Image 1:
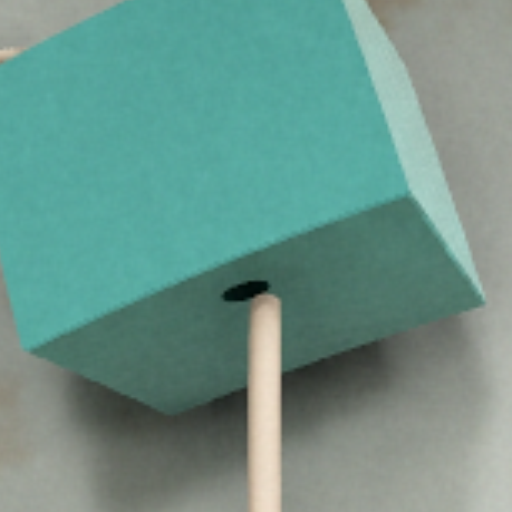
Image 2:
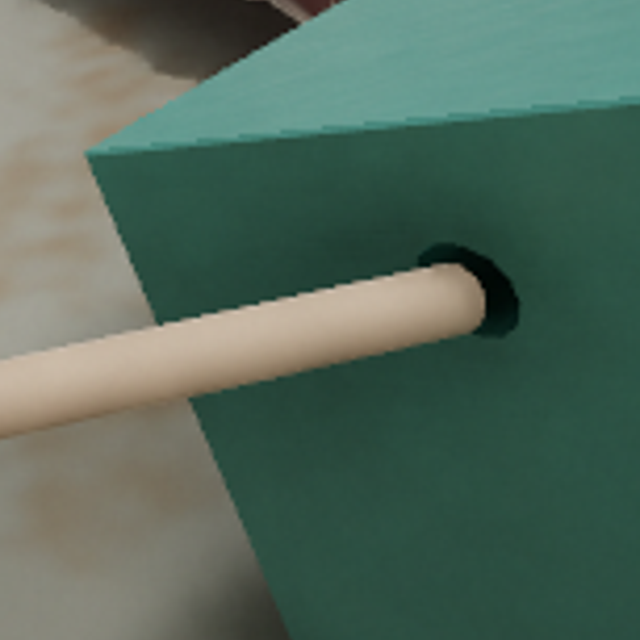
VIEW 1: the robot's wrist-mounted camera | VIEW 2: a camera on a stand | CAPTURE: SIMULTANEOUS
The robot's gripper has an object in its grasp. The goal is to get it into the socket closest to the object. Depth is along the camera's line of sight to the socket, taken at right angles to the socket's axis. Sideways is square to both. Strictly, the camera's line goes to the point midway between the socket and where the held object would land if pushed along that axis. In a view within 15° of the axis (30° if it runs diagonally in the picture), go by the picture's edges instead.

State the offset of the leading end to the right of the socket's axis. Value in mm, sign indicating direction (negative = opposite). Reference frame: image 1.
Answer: 2.2

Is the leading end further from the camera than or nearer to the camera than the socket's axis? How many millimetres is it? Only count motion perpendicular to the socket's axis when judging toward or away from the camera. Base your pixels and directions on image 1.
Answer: Nearer, 1.7 mm

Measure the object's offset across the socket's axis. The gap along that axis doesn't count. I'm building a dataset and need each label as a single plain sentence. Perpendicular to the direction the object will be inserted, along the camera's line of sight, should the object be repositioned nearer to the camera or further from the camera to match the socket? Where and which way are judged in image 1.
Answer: It should be repositioned further from the camera.

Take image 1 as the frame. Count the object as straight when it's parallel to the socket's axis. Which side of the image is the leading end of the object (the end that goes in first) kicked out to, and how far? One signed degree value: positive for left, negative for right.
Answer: -12°

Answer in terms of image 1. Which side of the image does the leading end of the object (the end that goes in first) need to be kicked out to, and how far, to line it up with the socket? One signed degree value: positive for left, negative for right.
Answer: 12°

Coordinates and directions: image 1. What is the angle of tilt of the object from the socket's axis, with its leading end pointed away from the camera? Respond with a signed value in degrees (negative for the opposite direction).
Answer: 12
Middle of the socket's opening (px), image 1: (245, 291)
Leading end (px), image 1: (264, 300)
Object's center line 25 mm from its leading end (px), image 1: (268, 450)
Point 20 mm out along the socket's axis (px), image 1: (281, 414)
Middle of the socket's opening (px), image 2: (466, 290)
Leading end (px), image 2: (464, 296)
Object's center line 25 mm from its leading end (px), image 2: (99, 382)
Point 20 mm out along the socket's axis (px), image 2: (245, 446)
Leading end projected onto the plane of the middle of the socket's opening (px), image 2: (495, 274)
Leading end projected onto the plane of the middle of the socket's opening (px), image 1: (259, 282)

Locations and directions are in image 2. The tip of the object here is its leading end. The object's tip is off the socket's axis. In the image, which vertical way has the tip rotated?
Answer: Down

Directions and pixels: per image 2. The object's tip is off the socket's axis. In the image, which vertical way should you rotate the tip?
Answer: Up
